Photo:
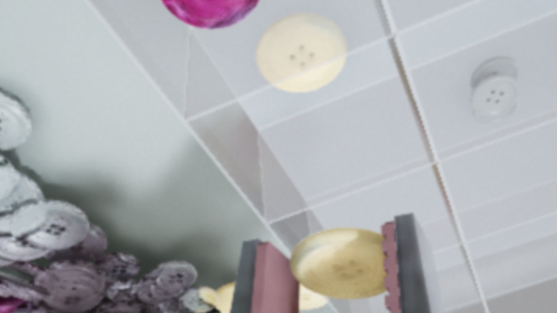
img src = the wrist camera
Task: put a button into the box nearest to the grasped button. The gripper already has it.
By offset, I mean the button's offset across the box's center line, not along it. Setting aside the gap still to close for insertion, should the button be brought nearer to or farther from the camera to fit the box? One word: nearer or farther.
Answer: nearer
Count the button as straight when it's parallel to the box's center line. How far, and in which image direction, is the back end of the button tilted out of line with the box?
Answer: 10° to the left
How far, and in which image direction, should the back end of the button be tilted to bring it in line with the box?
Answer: 10° to the right
